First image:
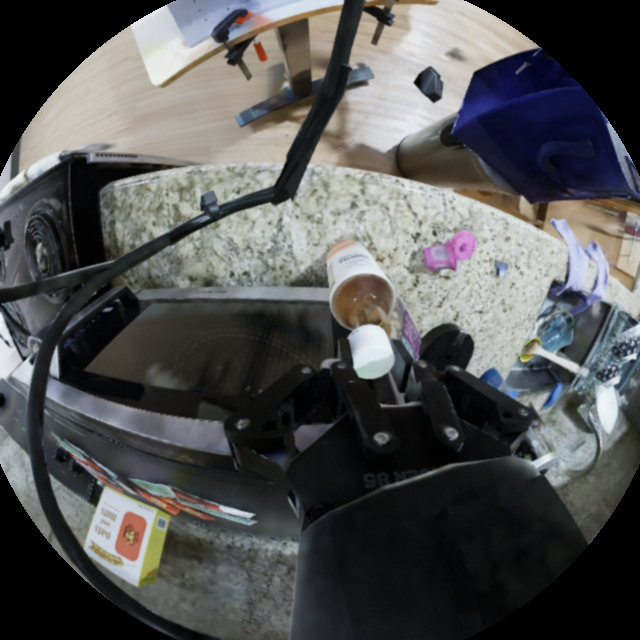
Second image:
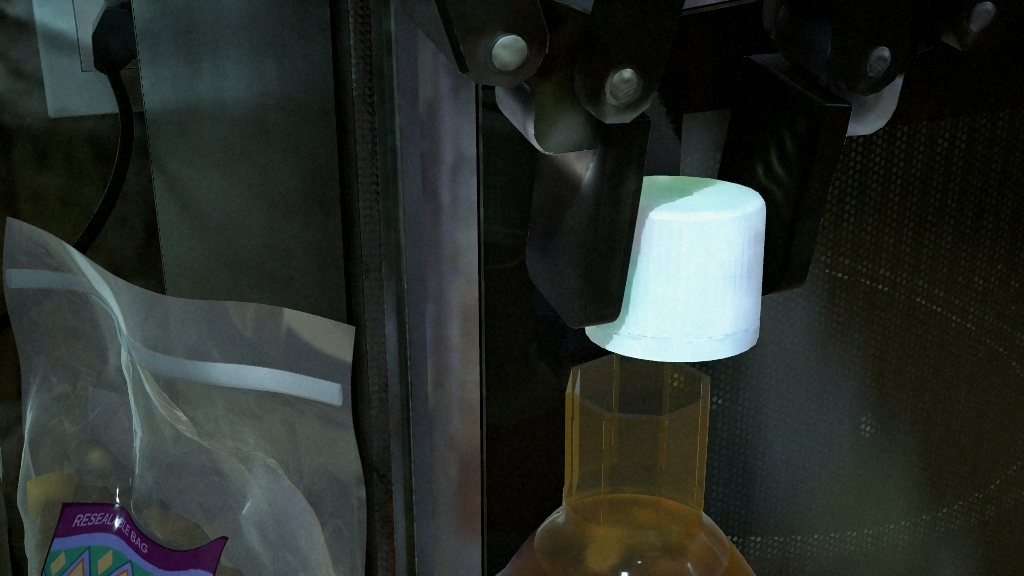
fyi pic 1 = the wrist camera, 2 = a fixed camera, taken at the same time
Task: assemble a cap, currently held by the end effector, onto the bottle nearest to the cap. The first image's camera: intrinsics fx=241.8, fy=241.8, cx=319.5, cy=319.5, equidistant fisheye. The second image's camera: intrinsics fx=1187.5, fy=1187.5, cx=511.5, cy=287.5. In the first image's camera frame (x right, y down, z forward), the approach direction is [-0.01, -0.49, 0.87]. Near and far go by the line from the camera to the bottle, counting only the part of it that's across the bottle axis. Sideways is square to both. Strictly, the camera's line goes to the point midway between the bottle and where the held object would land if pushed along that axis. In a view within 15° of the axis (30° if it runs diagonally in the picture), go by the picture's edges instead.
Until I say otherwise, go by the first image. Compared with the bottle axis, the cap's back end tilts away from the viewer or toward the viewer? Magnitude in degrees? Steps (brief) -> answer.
If it were straight, the cap would be seen about 36° from end-on
It's seen about 40° from end-on
Its back end leans 40 - 36 = 4° away from the viewer, so its leading end points toward the viewer
Answer: 4° away
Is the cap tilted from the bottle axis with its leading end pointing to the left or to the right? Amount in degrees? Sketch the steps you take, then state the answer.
Leading end at (366, 341)
20 mm back along its center line: (370, 360)
If it were straight, that would be at (372, 358)
The difference has a component of 2.2 px to the left
At about 1.5 px/mm, that's 2.2 / 1.5 = 1.5 mm
Its back end leans asin(1.5 / 20) = 4° that way, so its leading end points to the right
Answer: 4° right
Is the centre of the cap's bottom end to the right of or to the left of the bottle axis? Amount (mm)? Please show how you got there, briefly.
Leading end at (366, 341), bottle at (376, 333)
Gap along the axis ≈ 7.1 mm
Pushed straight on, it lands at (365, 336)
Its miss has a component of 11.2 px to the left
Scale that way ≈ 1.32 px/mm
Offset = 11.2 / 1.32 = 8.5 mm
Answer: 8.5 mm left
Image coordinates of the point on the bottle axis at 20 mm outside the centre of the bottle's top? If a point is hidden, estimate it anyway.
(381, 348)
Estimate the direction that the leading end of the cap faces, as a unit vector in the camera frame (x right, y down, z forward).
[0.04, -0.56, 0.83]
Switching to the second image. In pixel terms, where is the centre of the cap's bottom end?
(670, 331)
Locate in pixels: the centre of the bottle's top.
(638, 384)
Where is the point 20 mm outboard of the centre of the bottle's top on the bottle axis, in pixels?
(642, 275)
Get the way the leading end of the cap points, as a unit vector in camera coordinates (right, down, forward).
[0.00, 0.96, 0.30]
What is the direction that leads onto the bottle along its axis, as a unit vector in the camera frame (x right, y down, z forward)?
[0.01, 0.92, 0.38]
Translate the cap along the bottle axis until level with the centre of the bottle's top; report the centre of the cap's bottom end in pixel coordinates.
(669, 368)
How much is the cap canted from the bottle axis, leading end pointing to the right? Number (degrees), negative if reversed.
0
